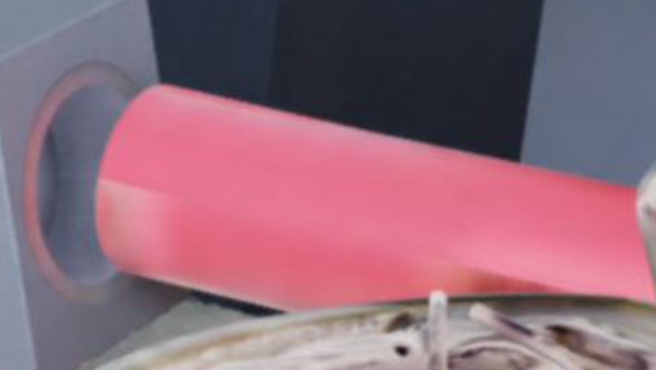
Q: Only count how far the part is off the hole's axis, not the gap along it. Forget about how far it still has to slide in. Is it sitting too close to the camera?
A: No
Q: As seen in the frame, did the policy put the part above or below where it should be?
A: Above
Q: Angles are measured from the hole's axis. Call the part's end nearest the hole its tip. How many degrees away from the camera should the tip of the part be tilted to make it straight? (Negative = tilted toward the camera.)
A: 4.8°
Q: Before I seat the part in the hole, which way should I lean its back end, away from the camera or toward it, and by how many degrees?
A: Toward the camera, by 4.8 degrees.
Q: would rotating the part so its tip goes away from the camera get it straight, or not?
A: yes
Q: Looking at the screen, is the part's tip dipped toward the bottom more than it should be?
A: No
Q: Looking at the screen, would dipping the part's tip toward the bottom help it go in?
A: Yes
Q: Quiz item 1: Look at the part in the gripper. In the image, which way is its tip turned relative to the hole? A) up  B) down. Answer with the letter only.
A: A
